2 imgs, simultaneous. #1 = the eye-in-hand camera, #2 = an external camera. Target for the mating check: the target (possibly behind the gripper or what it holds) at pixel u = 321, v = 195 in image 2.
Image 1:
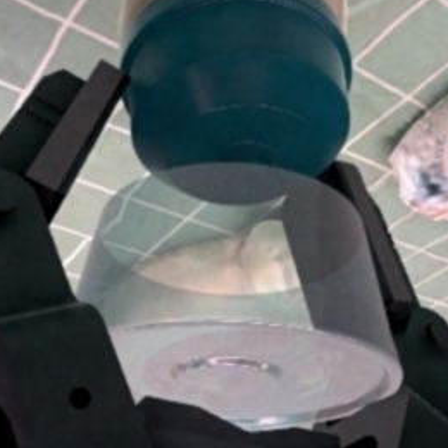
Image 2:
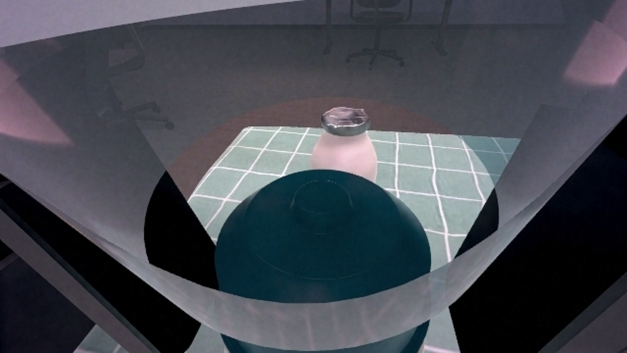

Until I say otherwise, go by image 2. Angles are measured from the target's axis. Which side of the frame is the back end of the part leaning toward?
Left
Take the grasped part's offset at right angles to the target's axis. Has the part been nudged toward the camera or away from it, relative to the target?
Toward it
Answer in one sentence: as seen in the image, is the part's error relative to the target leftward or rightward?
Its error is leftward.
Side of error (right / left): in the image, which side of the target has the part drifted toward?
Left
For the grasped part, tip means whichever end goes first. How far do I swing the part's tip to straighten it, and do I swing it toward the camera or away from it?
5°, toward the camera
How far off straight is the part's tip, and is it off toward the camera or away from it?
5°, away from the camera
